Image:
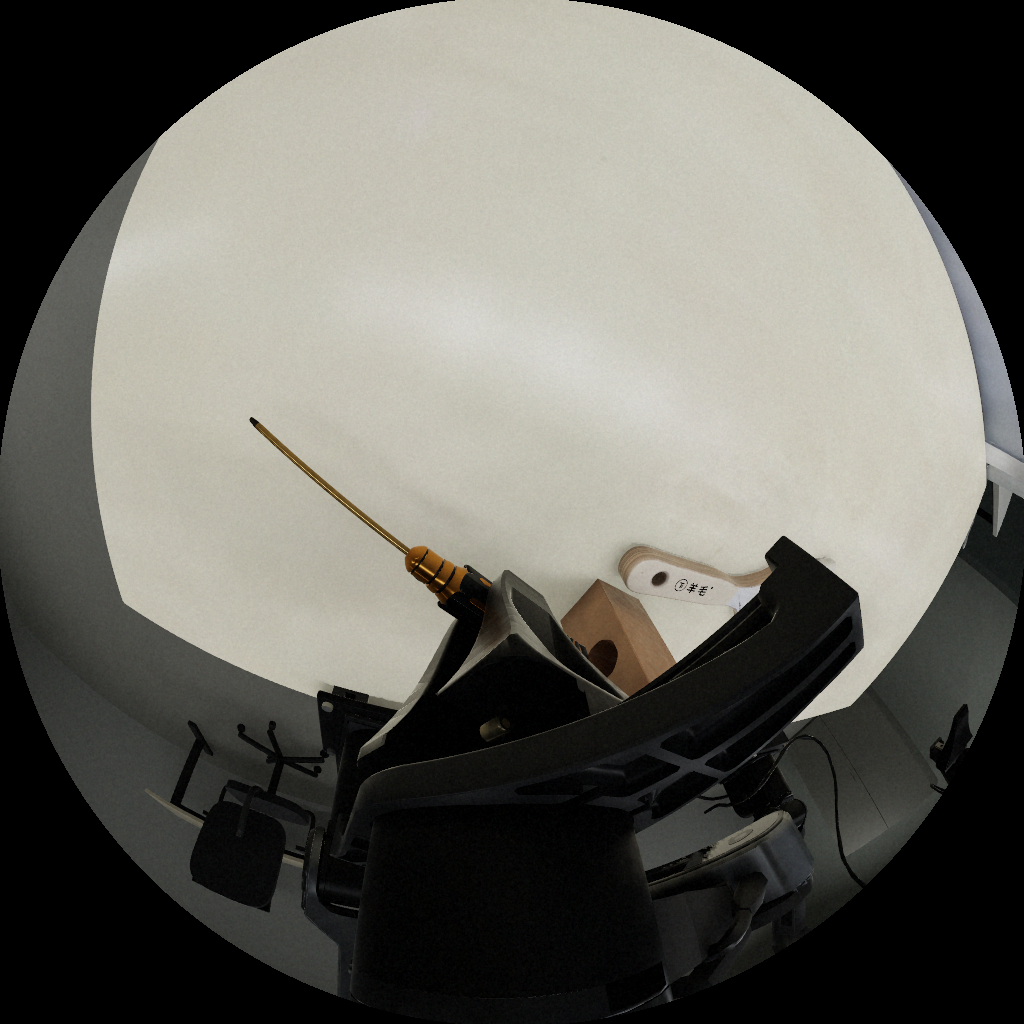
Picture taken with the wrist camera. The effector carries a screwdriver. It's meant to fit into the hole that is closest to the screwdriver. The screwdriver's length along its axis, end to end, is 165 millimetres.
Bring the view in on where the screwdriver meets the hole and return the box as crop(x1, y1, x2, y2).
crop(400, 520, 700, 820)
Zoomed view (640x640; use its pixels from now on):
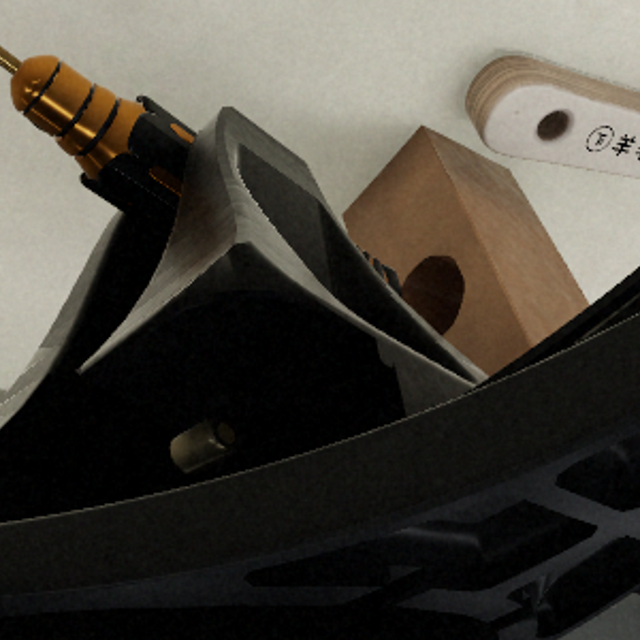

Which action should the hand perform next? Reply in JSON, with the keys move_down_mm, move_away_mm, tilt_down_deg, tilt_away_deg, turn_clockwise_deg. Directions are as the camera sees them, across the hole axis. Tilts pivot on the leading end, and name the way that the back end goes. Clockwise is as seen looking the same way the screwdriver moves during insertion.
{"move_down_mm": -6.3, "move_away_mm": 15.7, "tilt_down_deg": 11, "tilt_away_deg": 1, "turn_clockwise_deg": 0}

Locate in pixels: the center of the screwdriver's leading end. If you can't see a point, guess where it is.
(368, 309)

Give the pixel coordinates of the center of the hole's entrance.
(428, 299)

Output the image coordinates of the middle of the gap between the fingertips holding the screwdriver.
(213, 195)

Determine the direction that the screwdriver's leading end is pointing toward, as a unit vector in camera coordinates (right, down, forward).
[0.74, 0.62, 0.26]

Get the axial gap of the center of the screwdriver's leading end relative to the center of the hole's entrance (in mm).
28.6 mm

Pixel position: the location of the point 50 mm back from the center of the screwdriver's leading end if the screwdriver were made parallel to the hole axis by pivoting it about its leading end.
(156, 232)

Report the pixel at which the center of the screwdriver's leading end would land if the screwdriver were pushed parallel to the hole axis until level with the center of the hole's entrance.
(461, 337)
